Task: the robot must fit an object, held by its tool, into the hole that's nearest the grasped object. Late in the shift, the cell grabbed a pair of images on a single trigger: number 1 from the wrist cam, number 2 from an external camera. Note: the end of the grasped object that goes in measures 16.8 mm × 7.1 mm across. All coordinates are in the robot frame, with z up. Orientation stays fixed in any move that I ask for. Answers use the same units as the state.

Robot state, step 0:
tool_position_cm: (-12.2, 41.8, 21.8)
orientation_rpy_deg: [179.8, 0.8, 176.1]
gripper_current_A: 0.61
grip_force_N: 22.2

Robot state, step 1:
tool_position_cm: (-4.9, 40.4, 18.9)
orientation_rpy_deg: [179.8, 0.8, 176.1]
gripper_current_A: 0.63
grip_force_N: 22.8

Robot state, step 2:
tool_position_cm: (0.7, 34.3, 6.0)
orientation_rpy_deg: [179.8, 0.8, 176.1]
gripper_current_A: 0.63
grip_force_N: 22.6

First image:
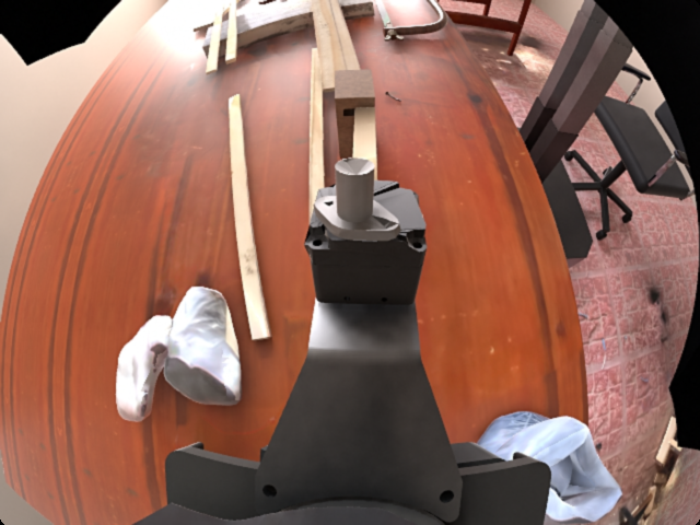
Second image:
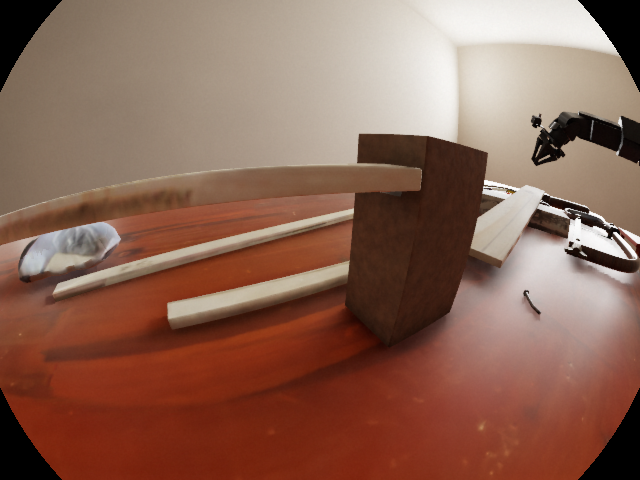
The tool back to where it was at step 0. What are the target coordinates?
(-12.2, 41.8, 21.8)
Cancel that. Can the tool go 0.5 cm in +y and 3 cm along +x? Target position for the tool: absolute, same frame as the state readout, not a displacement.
(3.7, 34.8, 6.0)
